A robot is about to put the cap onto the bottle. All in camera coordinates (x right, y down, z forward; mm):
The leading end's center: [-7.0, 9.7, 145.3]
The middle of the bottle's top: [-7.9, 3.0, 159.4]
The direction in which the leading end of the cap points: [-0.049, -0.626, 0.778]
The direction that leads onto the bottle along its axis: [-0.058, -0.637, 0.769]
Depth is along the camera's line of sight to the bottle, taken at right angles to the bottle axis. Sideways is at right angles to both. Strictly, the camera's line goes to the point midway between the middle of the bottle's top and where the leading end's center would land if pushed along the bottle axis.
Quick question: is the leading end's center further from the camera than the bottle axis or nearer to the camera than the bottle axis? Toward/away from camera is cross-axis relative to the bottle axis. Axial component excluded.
Nearer
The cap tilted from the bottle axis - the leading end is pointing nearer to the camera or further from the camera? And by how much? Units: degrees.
Further, 1 degree
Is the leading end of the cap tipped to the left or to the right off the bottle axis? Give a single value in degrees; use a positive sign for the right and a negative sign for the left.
+1
